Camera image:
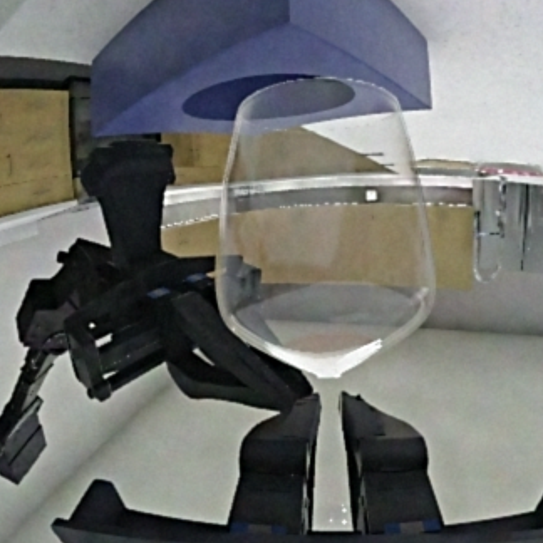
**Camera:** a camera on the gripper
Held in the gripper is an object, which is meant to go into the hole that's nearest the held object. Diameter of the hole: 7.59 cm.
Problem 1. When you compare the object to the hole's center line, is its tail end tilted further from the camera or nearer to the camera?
Nearer
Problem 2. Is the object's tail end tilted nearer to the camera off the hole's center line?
Yes
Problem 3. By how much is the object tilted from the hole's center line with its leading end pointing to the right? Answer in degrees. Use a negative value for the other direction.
+1
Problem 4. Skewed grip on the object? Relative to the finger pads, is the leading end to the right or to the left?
Left
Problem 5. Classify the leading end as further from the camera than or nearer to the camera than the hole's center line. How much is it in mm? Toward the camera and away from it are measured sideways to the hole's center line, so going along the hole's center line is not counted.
Hard to tell from this view: somewhere between 28.0 mm nearer and 15.0 mm nearer. I'd look again from closer, or from another side.
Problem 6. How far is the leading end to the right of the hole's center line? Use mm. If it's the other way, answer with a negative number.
+20.4
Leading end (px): (318, 108)
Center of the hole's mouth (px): (268, 101)
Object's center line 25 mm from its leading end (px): (321, 166)
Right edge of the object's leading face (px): (396, 109)
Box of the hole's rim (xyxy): [182, 73, 355, 120]
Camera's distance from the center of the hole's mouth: 16.5 cm
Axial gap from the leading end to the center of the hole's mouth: 9.2 mm
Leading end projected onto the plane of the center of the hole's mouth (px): (317, 87)
